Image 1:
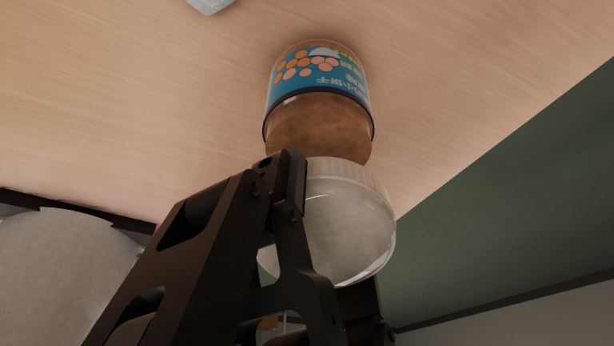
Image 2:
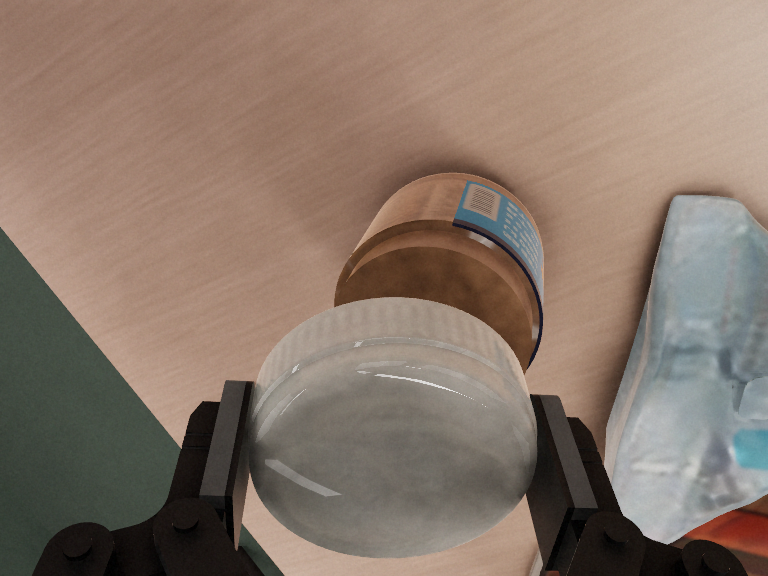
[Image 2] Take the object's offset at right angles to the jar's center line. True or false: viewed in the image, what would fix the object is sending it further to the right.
True
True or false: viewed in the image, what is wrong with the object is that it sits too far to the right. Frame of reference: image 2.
False
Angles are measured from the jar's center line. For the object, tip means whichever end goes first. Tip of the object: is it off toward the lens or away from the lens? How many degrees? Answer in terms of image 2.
Toward the lens, 6°
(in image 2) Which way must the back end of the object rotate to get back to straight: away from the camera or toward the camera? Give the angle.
Toward the camera, 6°
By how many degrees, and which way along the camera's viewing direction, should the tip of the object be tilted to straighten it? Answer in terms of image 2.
6° away from the camera
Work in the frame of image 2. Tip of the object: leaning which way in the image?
Left
